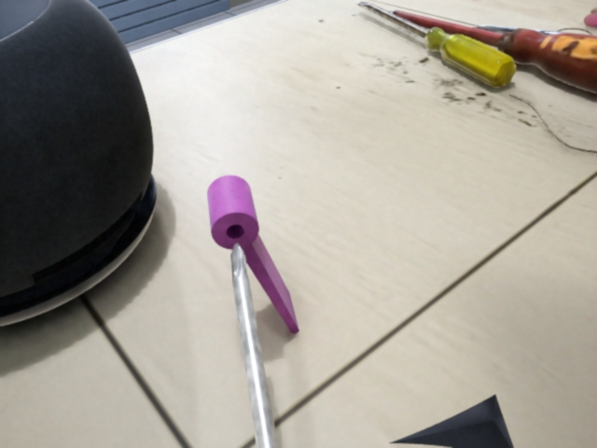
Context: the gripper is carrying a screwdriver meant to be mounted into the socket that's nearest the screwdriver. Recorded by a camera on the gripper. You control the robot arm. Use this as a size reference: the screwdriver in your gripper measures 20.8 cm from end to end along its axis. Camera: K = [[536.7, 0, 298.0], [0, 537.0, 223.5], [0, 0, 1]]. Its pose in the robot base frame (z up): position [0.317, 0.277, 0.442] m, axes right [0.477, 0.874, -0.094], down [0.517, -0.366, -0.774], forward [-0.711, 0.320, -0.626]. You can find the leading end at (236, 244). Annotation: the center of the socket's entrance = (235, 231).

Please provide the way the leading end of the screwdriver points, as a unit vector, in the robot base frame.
[-0.93, 0.31, 0.21]

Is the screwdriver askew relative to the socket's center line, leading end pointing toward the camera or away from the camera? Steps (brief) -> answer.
If it were straight, the screwdriver would be seen about 40° from end-on
It's seen about 52° from end-on
Its back end leans 52 - 40 = 12° away from the camera, so its leading end points toward the camera
So: Toward

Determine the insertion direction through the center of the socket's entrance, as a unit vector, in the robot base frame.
[-0.95, 0.30, 0.00]
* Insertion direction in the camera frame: [-0.19, -0.60, 0.77]
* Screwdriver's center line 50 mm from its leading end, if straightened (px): (255, 359)
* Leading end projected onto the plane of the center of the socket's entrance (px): (234, 231)
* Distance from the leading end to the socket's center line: 0.4 mm
